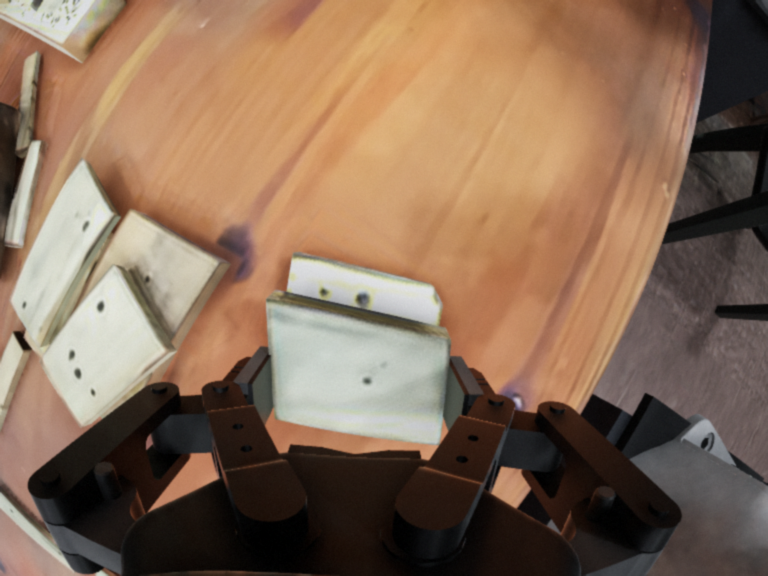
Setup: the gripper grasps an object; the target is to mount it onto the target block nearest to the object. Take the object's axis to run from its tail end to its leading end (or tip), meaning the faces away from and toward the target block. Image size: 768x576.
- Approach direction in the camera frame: [-0.03, -0.03, 1.00]
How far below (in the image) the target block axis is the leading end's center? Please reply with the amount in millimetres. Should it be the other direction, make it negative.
19.8
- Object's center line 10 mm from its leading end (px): (358, 374)
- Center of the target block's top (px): (361, 314)
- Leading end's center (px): (359, 364)
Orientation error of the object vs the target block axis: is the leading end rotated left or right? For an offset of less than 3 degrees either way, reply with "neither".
neither
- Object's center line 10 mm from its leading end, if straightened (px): (358, 371)
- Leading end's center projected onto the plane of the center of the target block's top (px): (359, 361)
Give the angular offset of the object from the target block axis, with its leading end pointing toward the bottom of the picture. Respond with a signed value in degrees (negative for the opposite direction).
-7
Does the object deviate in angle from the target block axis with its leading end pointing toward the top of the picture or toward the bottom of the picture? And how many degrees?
7 degrees up
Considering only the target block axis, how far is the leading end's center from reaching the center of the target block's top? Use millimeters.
Hard to tell from nearly end-on: probably 2 to 19 mm. A side view would help.
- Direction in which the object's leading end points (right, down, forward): [-0.04, -0.15, 0.99]
